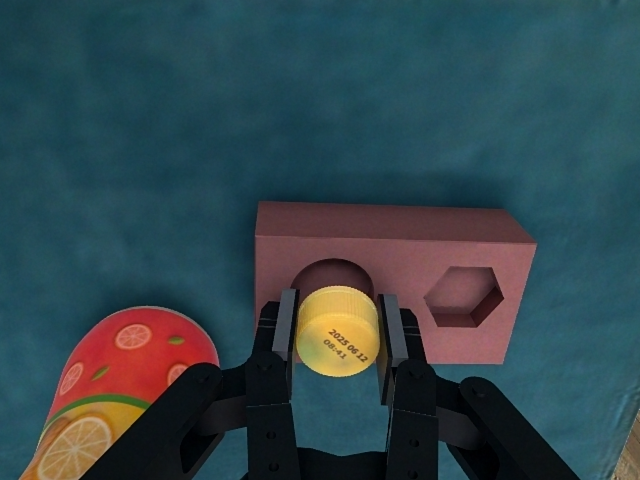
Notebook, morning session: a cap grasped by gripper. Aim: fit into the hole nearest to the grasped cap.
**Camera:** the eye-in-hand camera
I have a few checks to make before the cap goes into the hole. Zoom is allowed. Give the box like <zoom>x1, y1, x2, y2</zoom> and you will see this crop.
<zoom>250, 240, 420, 410</zoom>
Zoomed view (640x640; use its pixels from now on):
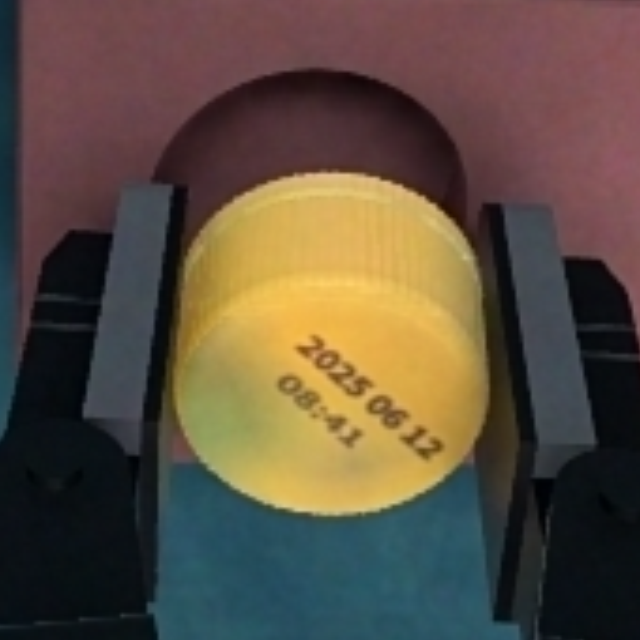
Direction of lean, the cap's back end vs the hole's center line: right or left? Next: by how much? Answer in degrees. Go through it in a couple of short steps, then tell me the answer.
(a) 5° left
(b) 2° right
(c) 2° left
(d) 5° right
Leading end at x=330, y=293
10 mm back along its center line: x=330, y=359
If it were straight, that would be at x=339, y=354
The difference has a component of 9.6 px left
At about 10.27 px/mm, that's 9.6 / 10.27 = 0.9 mm
Its back end leans asin(0.9 / 10) = 5° that way, so its leading end points right
Answer: a
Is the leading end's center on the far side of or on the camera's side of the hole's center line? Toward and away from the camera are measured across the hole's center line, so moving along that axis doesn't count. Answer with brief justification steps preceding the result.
Leading end at x=330, y=293, hole at x=308, y=209
Gap along the axis ≈ 12.9 mm
Pushed straight in, it lands at x=319, y=223
Its miss has a component of 15.4 px away from the camera
Scale that way ≈ 7.76 px/mm
Offset = 15.4 / 7.76 = 2.0 mm
Answer: far side
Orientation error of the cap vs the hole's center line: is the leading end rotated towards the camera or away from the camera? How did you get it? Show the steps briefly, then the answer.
Leading end at x=330, y=293
10 mm back along its center line: x=330, y=359
If it were straight, that would be at x=339, y=354
The difference has a component of 3.6 px away from the camera
At about 8.22 px/mm, that's 3.6 / 8.22 = 0.4 mm
Its back end leans asin(0.4 / 10) = 2° that way, so its leading end points towards the camera
Answer: towards
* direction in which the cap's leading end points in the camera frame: [0.03, -0.51, 0.86]
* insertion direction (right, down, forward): [-0.06, -0.46, 0.89]
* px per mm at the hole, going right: 9.3
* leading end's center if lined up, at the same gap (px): x=318, y=279
